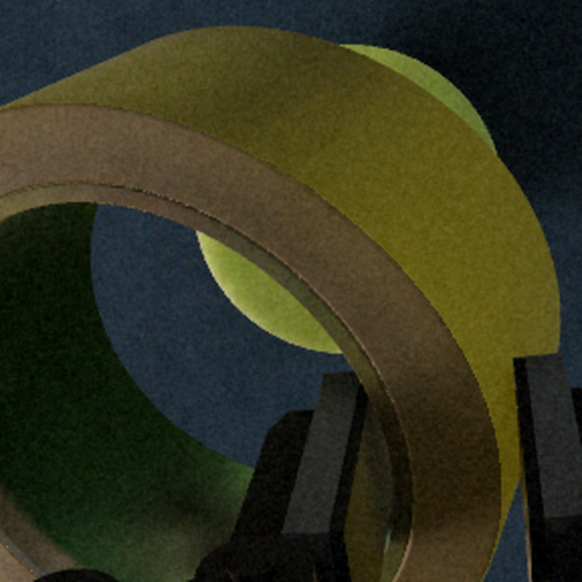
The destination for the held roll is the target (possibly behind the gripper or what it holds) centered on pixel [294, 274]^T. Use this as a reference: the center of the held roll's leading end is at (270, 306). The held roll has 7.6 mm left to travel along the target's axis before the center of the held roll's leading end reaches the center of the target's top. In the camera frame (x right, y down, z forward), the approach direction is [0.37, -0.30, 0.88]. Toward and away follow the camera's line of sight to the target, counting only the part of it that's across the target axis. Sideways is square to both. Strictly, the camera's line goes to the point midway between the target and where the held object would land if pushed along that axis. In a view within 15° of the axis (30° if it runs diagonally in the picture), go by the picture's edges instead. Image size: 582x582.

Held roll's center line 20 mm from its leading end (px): (223, 358)
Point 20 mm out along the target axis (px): (253, 333)
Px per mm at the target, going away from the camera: 4.3
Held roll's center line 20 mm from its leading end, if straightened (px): (225, 368)

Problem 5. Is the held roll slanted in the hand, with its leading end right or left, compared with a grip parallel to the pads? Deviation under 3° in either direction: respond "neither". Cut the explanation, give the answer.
Right

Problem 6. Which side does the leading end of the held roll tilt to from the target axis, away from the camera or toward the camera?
Away

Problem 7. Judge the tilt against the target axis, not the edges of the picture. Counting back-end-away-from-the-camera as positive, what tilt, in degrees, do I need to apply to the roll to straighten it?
5 degrees

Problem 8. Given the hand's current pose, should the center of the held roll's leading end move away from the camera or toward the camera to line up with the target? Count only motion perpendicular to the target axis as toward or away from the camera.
Toward

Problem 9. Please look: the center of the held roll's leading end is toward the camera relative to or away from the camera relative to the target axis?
Away

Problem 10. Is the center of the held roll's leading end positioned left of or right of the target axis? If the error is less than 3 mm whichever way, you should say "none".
none
